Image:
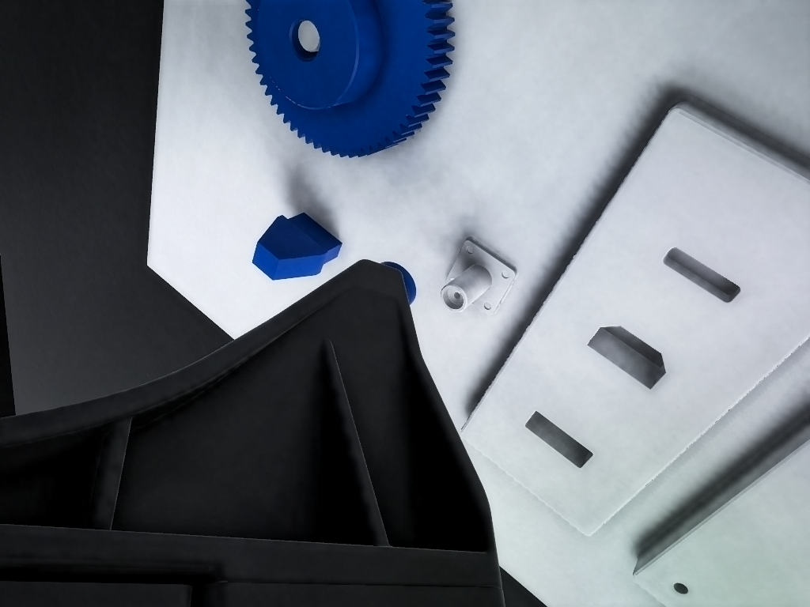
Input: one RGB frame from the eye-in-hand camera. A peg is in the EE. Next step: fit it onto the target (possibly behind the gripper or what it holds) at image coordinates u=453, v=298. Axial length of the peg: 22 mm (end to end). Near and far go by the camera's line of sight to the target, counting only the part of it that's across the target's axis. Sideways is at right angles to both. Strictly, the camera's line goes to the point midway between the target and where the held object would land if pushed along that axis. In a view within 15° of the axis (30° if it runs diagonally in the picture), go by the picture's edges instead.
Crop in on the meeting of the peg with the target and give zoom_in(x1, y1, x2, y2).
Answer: zoom_in(310, 160, 520, 370)
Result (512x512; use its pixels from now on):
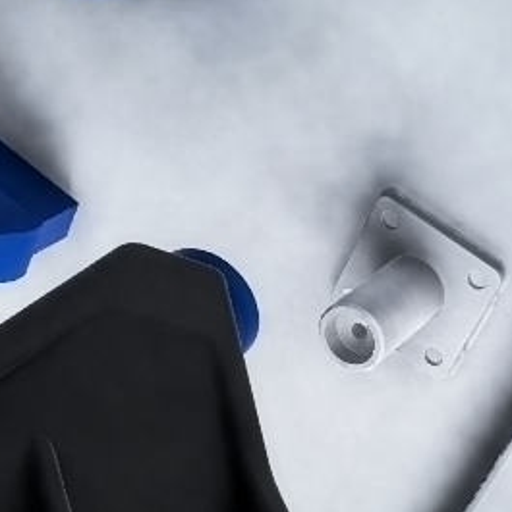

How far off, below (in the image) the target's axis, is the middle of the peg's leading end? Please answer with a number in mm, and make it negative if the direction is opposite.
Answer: -12.6

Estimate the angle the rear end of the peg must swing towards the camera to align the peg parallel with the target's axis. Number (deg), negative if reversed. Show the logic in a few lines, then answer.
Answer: Leading end at (206, 303)
10 mm back along its center line: (159, 344)
If it were straight, that would be at (153, 338)
The difference has a component of 0.7 px nearer to the camera
At about 6.57 px/mm, that's 0.7 / 6.57 = 0.1 mm
Its rear end leans asin(0.1 / 10) = 1° that way, so its leading end points further from the camera
Final answer: -1

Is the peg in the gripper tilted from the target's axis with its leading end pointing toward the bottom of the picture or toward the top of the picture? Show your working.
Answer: Leading end at (206, 303)
10 mm back along its center line: (159, 344)
If it were straight, that would be at (153, 338)
The difference has a component of 7.9 px toward the bottom of the picture
At about 9.27 px/mm, that's 7.9 / 9.27 = 0.9 mm
Its rear end leans asin(0.9 / 10) = 5° that way, so its leading end points toward the top of the picture
Final answer: Up

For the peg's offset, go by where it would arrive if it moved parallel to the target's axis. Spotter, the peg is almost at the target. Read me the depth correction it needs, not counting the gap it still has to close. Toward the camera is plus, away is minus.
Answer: +9.7 mm

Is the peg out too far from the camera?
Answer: Yes

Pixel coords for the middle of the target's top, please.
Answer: (349, 338)

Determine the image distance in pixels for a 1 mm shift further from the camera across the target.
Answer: 7.1

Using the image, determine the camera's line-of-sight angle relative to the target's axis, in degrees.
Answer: 39 degrees

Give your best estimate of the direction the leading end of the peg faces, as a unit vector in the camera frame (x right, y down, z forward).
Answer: [0.49, -0.46, 0.74]

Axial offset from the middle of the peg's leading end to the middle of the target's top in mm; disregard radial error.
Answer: 5.0 mm

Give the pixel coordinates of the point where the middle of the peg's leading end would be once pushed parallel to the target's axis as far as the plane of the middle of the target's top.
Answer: (230, 287)
